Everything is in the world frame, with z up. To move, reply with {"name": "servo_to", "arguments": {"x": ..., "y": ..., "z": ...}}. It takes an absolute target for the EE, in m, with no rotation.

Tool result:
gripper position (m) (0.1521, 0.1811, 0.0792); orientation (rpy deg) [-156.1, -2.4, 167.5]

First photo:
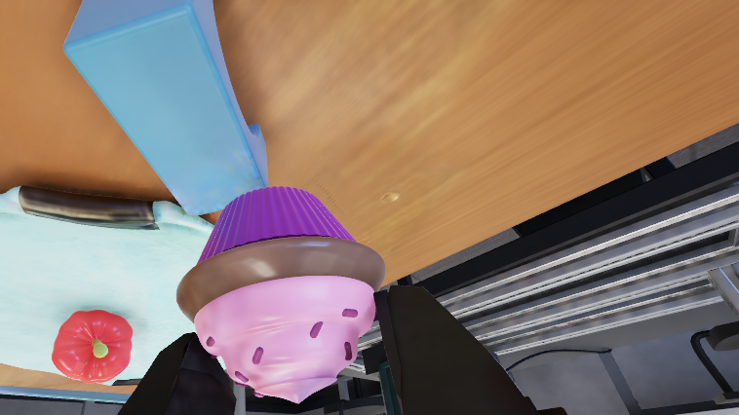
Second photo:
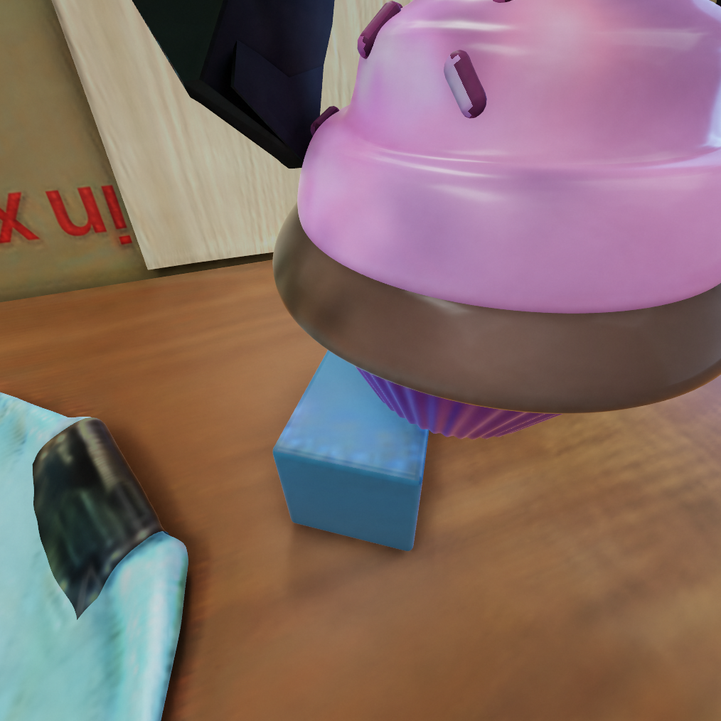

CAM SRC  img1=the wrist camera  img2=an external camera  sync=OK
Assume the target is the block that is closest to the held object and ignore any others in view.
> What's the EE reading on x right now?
0.1521
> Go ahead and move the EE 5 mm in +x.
{"name": "servo_to", "arguments": {"x": 0.1571, "y": 0.1811, "z": 0.0792}}
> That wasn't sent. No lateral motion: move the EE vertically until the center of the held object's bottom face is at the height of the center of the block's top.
{"name": "servo_to", "arguments": {"x": 0.1521, "y": 0.1811, "z": 0.0622}}
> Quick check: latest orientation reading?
[-156.1, -2.4, 167.5]
